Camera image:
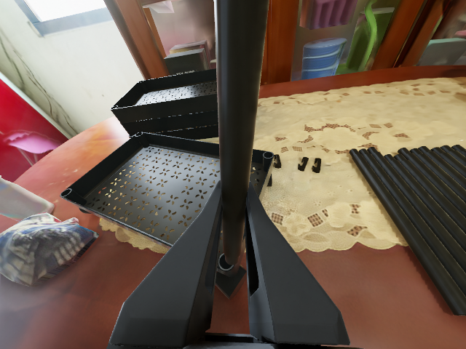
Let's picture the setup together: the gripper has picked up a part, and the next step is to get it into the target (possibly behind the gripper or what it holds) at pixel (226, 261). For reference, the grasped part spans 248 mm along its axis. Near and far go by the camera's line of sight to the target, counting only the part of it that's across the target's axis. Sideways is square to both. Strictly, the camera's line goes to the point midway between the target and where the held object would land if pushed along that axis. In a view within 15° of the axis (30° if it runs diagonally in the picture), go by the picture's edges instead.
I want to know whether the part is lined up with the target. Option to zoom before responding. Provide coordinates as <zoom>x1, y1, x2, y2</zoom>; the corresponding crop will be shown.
<zoom>190, 200, 290, 300</zoom>
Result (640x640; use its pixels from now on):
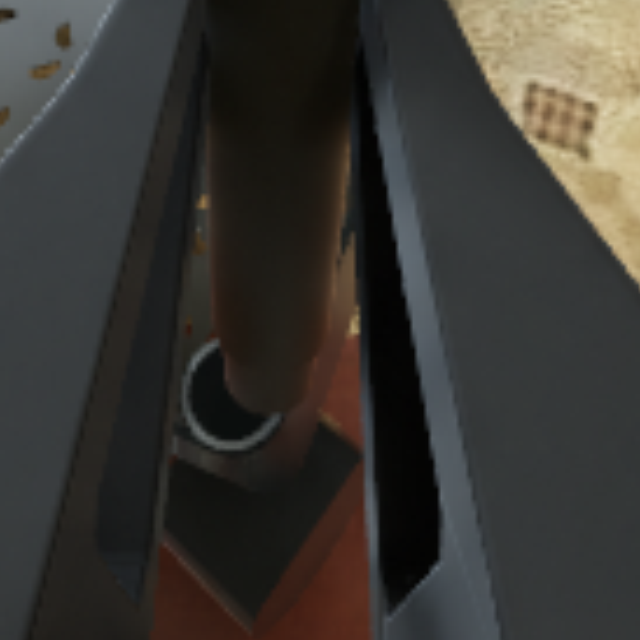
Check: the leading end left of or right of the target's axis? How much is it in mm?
right, 6.1 mm
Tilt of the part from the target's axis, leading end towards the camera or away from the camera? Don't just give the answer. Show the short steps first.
Leading end at (269, 370)
50 mm back along its center line: (276, 181)
If it were straight, that would be at (209, 243)
The difference has a component of 21.3 px away from the camera
At about 8.01 px/mm, that's 21.3 / 8.01 = 2.7 mm
Its back end leans asin(2.7 / 50) = 3° that way, so its leading end points towards the camera
Final answer: towards
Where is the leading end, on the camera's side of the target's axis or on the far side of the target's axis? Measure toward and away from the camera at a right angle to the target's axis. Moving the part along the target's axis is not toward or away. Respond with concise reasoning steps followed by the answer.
Leading end at (269, 370), target at (233, 390)
Gap along the axis ≈ 13.8 mm
Pushed straight in, it lands at (281, 395)
Its miss has a component of 30.8 px towards the camera
Scale that way ≈ 6.5 px/mm
Offset = 30.8 / 6.5 = 4.7 mm
Final answer: camera's side
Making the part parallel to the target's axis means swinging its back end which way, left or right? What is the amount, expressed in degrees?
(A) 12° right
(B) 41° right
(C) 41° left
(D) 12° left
D
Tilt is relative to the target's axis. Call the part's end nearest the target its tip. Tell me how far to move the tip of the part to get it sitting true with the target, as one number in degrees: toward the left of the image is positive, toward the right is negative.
-12°
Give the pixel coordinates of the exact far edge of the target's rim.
(213, 351)
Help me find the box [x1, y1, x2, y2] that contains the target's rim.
[191, 344, 276, 438]
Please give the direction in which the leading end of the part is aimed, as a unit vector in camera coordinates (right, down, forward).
[-0.02, 0.78, 0.63]
